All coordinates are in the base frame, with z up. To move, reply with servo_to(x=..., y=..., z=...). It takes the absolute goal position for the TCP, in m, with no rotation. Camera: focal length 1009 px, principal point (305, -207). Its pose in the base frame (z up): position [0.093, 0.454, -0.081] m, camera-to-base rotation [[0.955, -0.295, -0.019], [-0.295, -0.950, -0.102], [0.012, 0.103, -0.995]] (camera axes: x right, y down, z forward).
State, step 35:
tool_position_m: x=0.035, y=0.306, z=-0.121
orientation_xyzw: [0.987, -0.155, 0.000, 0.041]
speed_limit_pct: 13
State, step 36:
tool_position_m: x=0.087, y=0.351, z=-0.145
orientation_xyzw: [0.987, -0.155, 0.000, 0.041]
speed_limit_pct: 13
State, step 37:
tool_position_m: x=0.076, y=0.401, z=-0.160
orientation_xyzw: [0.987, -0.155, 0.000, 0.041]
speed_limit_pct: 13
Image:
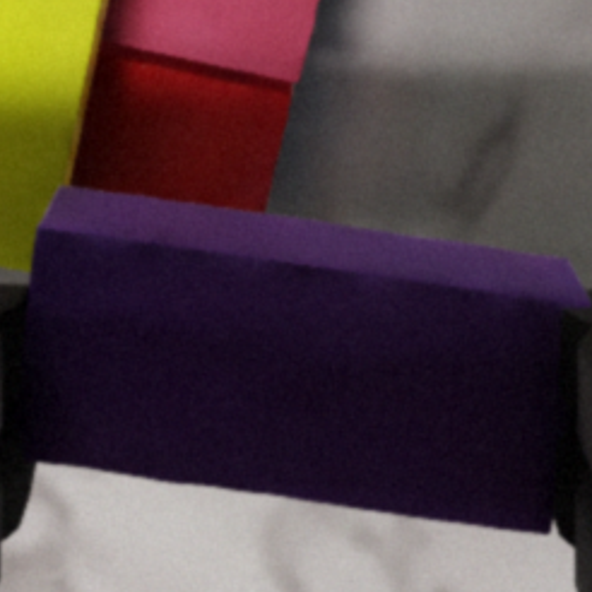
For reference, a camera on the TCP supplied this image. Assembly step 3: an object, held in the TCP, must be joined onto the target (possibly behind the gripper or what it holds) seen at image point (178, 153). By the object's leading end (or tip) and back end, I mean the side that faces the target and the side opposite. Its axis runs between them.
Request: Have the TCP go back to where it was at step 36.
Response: servo_to(x=0.087, y=0.351, z=-0.145)
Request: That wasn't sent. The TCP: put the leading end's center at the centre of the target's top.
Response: servo_to(x=0.063, y=0.405, z=-0.193)
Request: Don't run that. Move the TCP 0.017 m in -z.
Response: servo_to(x=0.076, y=0.401, z=-0.177)
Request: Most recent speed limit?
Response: 13%
